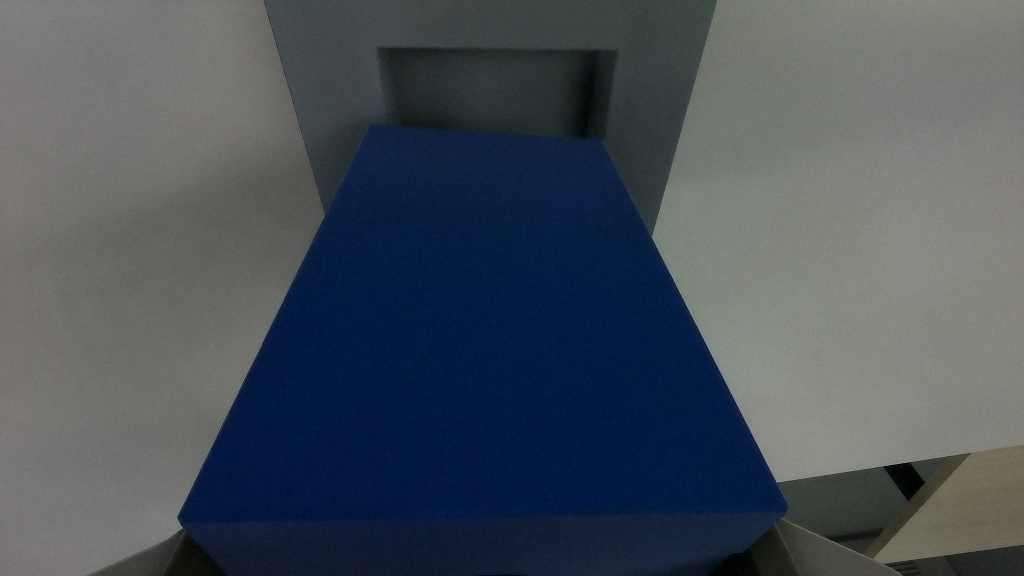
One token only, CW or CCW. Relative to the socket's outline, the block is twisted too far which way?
CW
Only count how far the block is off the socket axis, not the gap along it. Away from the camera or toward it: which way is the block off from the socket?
away
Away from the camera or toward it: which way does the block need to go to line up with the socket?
toward
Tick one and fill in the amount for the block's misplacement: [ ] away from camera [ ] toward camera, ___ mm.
Away from camera, 6 mm
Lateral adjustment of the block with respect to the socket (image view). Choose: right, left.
Right
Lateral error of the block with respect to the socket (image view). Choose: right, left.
Left
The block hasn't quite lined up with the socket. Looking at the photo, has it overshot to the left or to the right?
It has overshot to the left.
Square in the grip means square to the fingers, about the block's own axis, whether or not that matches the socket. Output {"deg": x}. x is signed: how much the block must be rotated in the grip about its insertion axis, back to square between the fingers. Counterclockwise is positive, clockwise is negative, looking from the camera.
{"deg": 2}
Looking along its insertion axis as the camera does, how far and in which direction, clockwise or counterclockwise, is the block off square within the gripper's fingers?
It's 2° clockwise off square in the fingers.
